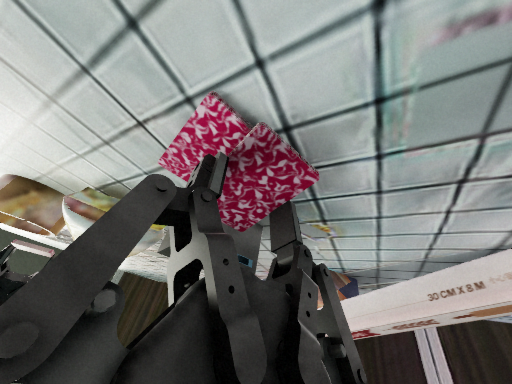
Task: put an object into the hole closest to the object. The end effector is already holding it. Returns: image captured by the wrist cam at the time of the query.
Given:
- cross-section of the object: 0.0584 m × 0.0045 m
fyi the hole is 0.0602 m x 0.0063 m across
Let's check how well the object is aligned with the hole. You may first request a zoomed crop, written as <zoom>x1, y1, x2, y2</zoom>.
<zoom>130, 100, 350, 320</zoom>
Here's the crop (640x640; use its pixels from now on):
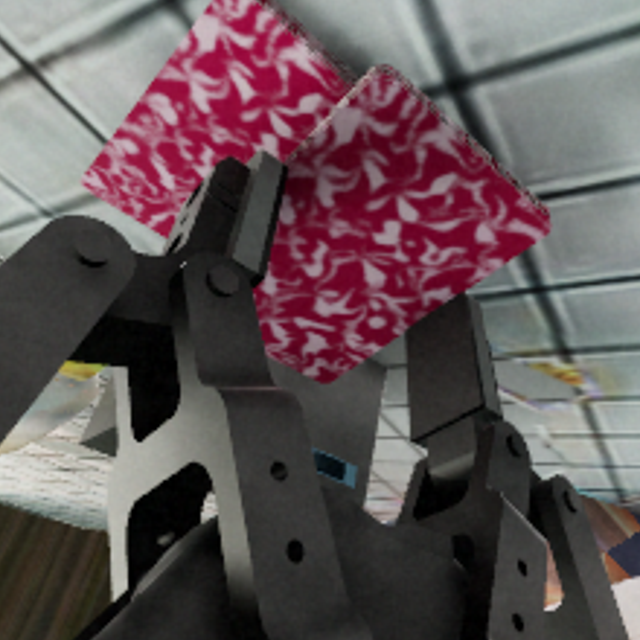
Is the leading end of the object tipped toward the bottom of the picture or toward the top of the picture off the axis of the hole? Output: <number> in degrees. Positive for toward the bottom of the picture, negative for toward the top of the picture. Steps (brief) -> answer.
Leading end at (250, 341)
50 mm back along its center line: (360, 248)
If it were straight, that would be at (356, 285)
The difference has a component of 36.8 px toward the top of the picture
At about 4.04 px/mm, that's 36.8 / 4.04 = 9.1 mm
Its back end leans asin(9.1 / 50) = 10° that way, so its leading end points toward the bottom of the picture
=> 10
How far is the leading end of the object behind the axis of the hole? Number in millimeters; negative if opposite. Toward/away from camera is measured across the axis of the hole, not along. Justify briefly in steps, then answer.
Leading end at (250, 341), hole at (277, 443)
Gap along the axis ≈ 22.5 mm
Pushed straight in, it lands at (215, 360)
Its miss has a component of 32.4 px toward the viewer
Scale that way ≈ 2.71 px/mm
Offset = 32.4 / 2.71 = 12.0 mm
=> -12.0
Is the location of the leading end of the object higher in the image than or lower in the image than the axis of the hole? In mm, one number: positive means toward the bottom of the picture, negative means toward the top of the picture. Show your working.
Leading end at (250, 341), hole at (277, 443)
Gap along the axis ≈ 22.5 mm
Pushed straight in, it lands at (215, 360)
Its miss has a component of 99.9 px toward the top of the picture
Scale that way ≈ 3.07 px/mm
Offset = 99.9 / 3.07 = 32.5 mm
=> -32.5
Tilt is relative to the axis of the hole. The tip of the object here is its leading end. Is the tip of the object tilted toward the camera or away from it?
toward
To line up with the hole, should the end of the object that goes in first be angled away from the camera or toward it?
away
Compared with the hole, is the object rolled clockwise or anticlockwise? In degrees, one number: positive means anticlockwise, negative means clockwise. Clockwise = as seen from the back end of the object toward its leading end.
0
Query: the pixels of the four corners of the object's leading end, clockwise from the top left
(168, 292), (324, 373), (323, 385), (163, 304)
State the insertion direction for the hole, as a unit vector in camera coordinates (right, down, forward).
[-0.65, 0.36, 0.67]
